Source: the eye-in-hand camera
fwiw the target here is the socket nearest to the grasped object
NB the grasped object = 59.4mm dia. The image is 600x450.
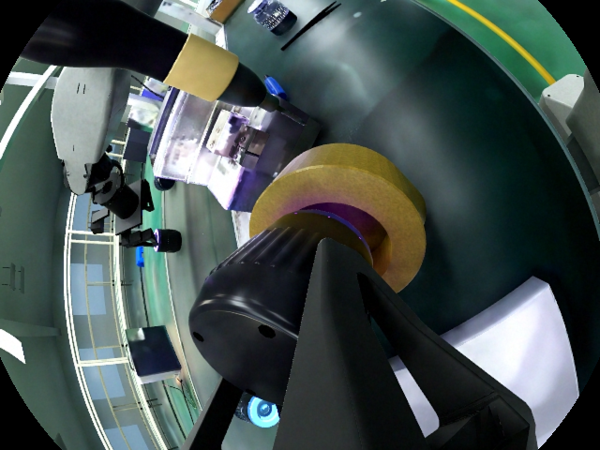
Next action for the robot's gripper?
Tilt the grasped object's tail end 5° right and 12° to the far side, pivoting on its leading end. Shift the grasped object 8.0 mm right and 2.2 mm to the near side. Then guide it straight in.
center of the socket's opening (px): (333, 254)
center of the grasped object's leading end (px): (315, 263)
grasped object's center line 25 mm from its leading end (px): (299, 293)
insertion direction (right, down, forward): [0.25, -0.55, 0.79]
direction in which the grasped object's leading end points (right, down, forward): [0.31, -0.35, 0.89]
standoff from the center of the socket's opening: 7.7 mm
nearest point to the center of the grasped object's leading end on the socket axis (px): (331, 264)
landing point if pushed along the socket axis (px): (318, 253)
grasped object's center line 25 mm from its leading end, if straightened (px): (302, 303)
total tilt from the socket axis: 13°
